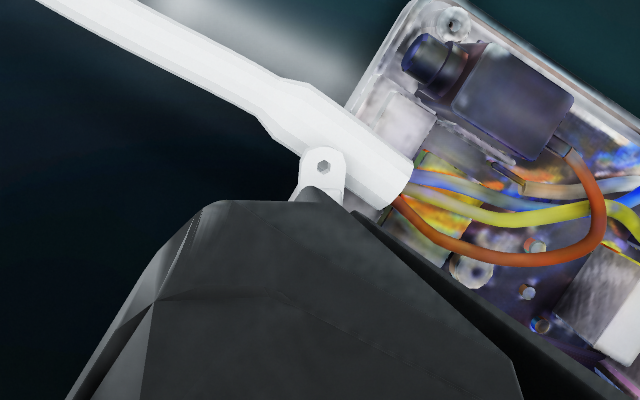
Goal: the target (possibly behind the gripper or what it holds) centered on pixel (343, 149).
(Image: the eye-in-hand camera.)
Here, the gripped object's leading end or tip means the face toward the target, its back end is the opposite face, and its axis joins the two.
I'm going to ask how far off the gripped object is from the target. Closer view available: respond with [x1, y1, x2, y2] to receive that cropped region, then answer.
[210, 40, 540, 370]
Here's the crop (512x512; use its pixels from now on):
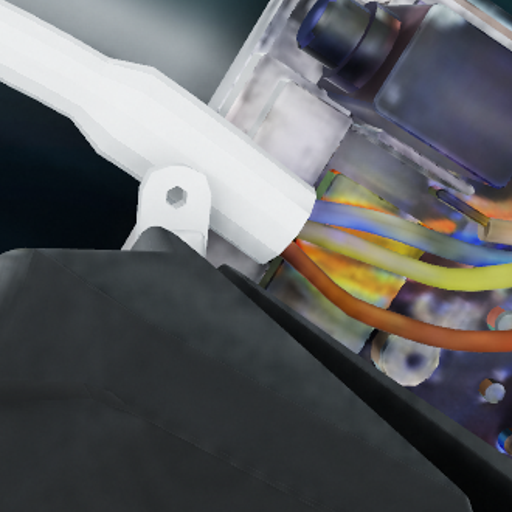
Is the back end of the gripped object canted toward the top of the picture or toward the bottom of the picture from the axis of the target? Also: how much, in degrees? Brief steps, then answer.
Leading end at (167, 252)
10 mm back along its center line: (180, 273)
If it were straight, that would be at (178, 275)
The difference has a component of 1.8 px toward the top of the picture
At about 9.11 px/mm, that's 1.8 / 9.11 = 0.2 mm
Its back end leans asin(0.2 / 10) = 1° that way, so its leading end points toward the bottom of the picture
Answer: up, 1 degree
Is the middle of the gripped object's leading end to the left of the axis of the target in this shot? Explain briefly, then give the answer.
Leading end at (167, 252), target at (207, 169)
Gap along the axis ≈ 1.6 mm
Pushed straight on, it lands at (165, 249)
Its miss has a component of 40.8 px to the left
Scale that way ≈ 8.48 px/mm
Offset = 40.8 / 8.48 = 4.8 mm
Answer: yes
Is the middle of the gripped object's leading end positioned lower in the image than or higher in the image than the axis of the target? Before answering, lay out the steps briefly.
Leading end at (167, 252), target at (207, 169)
Gap along the axis ≈ 1.6 mm
Pushed straight on, it lands at (165, 249)
Its miss has a component of 78.5 px toward the bottom of the picture
Scale that way ≈ 8.4 px/mm
Offset = 78.5 / 8.4 = 9.3 mm
Answer: lower
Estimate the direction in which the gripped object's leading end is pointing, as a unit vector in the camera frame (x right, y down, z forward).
[-0.15, -0.22, 0.97]
